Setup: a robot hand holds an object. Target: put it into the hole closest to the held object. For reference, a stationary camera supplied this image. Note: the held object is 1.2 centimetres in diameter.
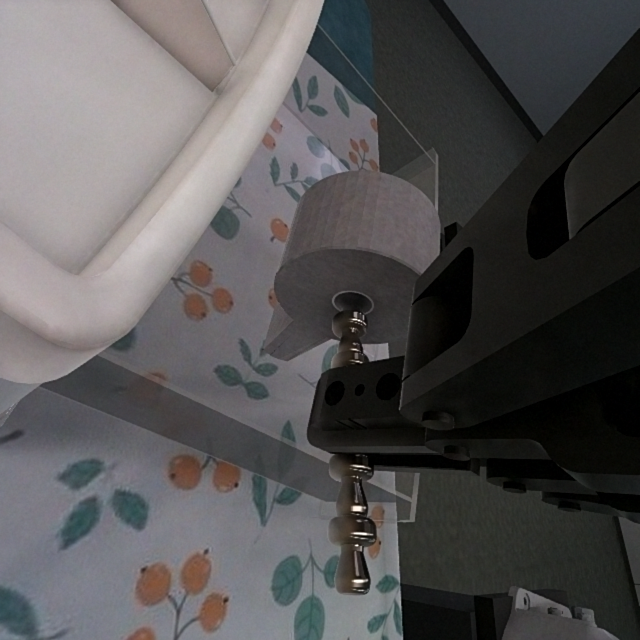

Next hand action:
Tilt the object's tail end 8 deg left and 5 deg away from the camera, pivoting on its leading end. Move the object 4 mm toward the camera. Then slide it straight in.
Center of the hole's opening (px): (352, 303)
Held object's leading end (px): (349, 318)
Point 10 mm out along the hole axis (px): (348, 328)
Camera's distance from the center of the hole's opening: 14.3 cm
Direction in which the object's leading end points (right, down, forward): [0.04, -0.80, 0.60]
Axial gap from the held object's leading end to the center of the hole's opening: 3 mm
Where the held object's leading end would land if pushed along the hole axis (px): (351, 310)
